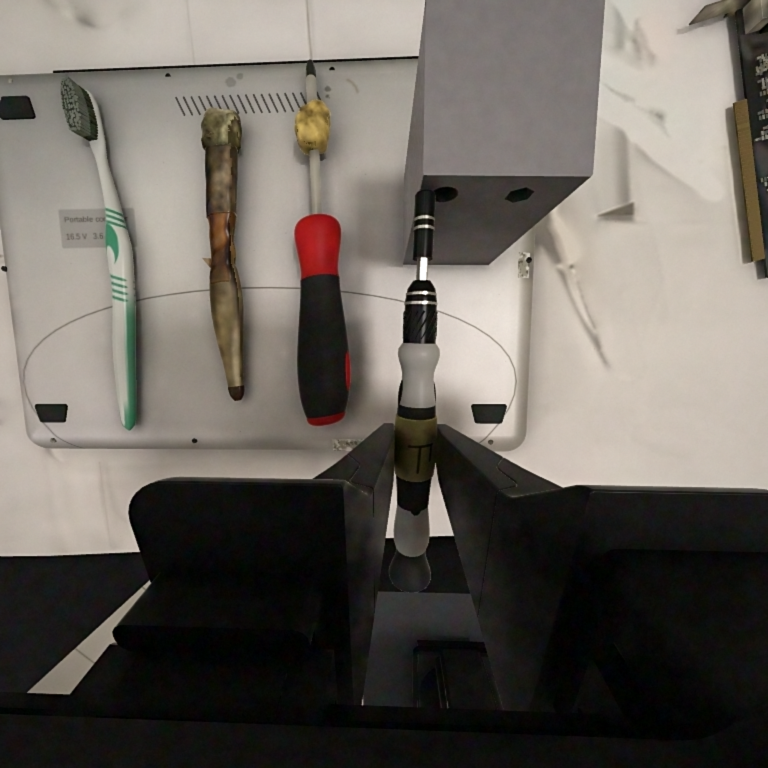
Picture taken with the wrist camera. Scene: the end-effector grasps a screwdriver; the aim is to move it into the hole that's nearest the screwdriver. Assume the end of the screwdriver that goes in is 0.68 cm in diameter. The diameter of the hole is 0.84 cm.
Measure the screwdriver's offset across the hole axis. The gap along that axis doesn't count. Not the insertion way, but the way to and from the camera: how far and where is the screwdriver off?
4.3 mm too close to the camera
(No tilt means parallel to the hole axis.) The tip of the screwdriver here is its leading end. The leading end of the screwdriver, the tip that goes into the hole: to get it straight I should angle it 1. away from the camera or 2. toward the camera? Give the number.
1
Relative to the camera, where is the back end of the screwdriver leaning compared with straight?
Away from the camera
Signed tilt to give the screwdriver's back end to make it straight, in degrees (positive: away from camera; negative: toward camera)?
-4.4°
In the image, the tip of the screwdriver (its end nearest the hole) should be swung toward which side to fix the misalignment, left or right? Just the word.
left
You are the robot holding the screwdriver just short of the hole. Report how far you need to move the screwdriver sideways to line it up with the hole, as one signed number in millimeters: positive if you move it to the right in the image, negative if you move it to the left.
+6.0 mm
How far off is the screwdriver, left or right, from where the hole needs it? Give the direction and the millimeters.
6.0 mm left
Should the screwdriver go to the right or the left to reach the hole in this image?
The right
